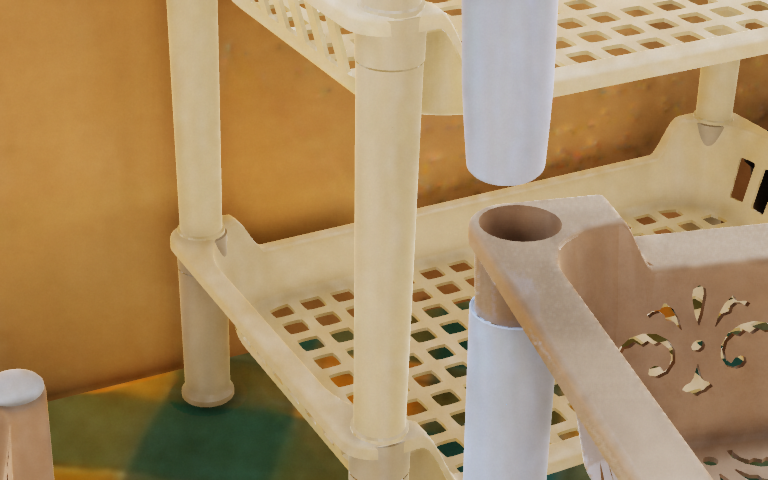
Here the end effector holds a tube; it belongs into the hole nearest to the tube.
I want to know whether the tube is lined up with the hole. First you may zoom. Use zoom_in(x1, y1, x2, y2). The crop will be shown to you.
zoom_in(210, 0, 650, 440)
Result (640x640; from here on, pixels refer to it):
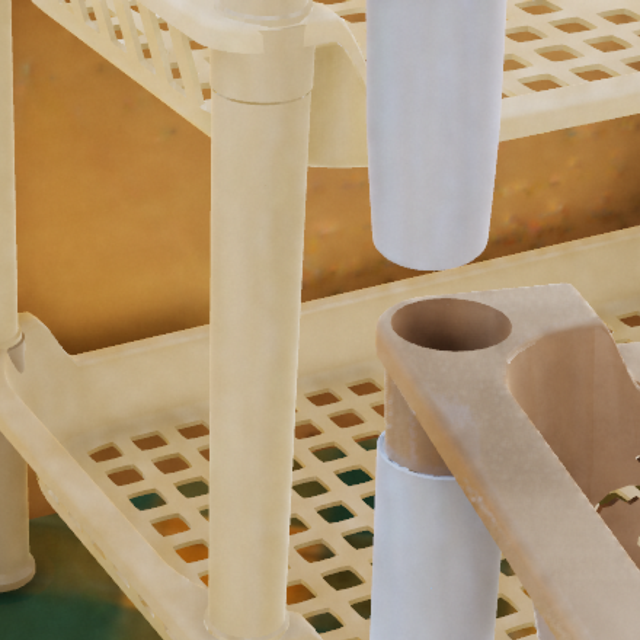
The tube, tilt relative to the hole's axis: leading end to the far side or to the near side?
far side
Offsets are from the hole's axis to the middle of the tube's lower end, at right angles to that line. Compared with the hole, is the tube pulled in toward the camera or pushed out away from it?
Pulled in
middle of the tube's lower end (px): (430, 239)
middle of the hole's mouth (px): (451, 324)
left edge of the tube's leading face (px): (372, 237)
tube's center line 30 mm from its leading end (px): (435, 37)
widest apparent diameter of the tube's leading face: 116 px
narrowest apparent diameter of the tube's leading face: 65 px
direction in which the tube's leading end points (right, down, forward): [0.03, 0.80, 0.60]
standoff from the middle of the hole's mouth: 13.2 mm
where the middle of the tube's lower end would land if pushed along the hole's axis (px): (424, 328)
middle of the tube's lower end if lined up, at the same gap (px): (457, 235)
